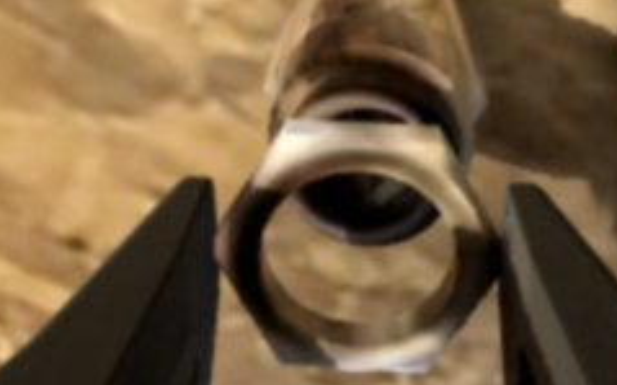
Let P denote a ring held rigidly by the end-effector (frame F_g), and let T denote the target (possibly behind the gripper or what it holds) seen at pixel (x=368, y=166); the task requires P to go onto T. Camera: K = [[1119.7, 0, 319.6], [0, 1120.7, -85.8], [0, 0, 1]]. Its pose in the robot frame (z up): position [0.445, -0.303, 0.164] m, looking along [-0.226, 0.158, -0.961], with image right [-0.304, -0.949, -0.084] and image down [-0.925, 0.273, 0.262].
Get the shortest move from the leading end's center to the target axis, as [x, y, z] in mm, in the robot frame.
[-1.8, 0.4, 0.0]
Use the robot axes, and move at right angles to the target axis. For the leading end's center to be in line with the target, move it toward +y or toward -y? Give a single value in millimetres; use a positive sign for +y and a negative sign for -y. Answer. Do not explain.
+0.4
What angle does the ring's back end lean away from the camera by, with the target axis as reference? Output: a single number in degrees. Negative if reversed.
0
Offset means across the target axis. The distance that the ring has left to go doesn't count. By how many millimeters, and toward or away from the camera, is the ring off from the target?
1.9 mm toward the camera.
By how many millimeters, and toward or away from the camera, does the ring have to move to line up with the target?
1.9 mm away from the camera.
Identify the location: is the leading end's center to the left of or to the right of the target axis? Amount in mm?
Left, 0.3 mm
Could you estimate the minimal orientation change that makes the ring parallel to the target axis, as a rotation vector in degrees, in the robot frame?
[-2, 0, 0]
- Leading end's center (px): (358, 238)
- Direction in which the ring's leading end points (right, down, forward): [0.05, -0.26, 0.97]
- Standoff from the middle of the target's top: 18.7 mm
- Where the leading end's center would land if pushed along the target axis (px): (366, 151)
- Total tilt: 2°
